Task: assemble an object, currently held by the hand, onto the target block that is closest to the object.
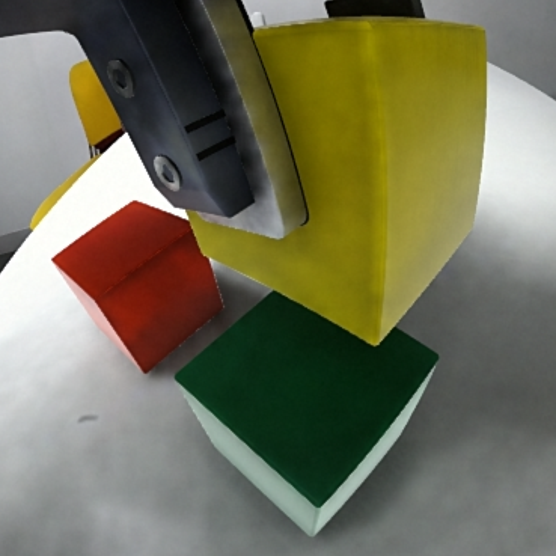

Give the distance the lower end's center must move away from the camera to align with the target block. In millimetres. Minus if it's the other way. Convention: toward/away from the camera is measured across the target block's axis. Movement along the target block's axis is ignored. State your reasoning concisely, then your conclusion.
Lower end at (342, 235), target block at (308, 363)
Gap along the axis ≈ 21.1 mm
Pushed straight on, it lands at (340, 297)
Its miss has a component of 67.7 px away from the camera
Scale that way ≈ 2.97 px/mm
Offset = 67.7 / 2.97 = 22.8 mm
Answer: -22.8
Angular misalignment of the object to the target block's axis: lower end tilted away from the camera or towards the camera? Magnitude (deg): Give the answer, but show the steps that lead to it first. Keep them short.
If it were straight, the object would be seen about 54° from end-on
It's seen about 56° from end-on
Its back end leans 56 - 54 = 2° away from the camera, so its lower end points towards the camera
Answer: towards, 2 degrees
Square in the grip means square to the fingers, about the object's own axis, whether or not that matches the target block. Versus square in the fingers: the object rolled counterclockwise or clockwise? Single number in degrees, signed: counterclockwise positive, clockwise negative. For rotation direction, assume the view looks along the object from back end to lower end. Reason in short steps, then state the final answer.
Across its lower end, its midline runs from (268, 209) to (436, 277)
Square in the fingers, that would run from (268, 209) to (436, 277)
So it's rolled about 0°
Answer: 0
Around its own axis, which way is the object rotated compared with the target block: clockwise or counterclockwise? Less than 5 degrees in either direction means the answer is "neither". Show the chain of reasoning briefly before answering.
Across its lower end, its midline runs from (268, 209) to (436, 277)
Matched to the target block, that would run from (267, 210) to (437, 276)
So it's rolled about 1° clockwise
Answer: neither
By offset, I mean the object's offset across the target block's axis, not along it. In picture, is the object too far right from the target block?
Yes
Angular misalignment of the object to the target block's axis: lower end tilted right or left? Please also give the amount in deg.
right, 3 degrees
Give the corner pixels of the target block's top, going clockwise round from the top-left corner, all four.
(170, 375), (295, 268), (442, 354), (319, 510)
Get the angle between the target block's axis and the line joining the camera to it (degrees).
34 degrees
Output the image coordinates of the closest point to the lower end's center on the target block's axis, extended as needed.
(306, 303)
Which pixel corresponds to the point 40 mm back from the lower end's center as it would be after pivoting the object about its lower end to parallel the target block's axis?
(333, 65)
